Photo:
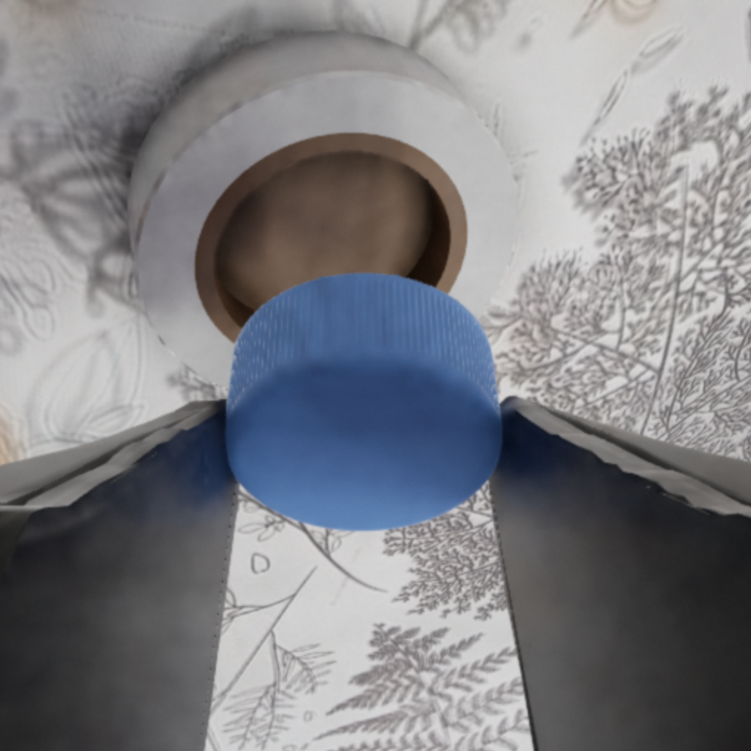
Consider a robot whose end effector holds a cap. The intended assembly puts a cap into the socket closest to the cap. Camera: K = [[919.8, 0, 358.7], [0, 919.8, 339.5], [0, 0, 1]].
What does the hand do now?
Tilt the cap's rear end 14.4 deg right, pivoting on its leading end. Shift the cap 2.0 mm right and 2.3 mm away from the camera. Then slide it straight in.

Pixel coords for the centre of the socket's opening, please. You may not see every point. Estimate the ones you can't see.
(335, 260)

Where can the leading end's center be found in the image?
(362, 369)

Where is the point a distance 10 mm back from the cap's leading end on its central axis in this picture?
(363, 431)

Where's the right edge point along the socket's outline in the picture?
(447, 216)

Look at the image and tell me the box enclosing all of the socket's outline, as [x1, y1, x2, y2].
[213, 151, 450, 353]

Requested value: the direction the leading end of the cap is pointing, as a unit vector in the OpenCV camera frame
[-0.01, -0.71, 0.71]

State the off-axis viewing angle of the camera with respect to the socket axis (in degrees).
37.1

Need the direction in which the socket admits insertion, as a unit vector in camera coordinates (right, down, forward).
[-0.25, -0.63, 0.74]

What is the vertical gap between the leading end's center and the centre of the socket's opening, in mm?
26.0

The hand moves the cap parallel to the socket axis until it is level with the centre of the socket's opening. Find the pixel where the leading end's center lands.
(318, 253)
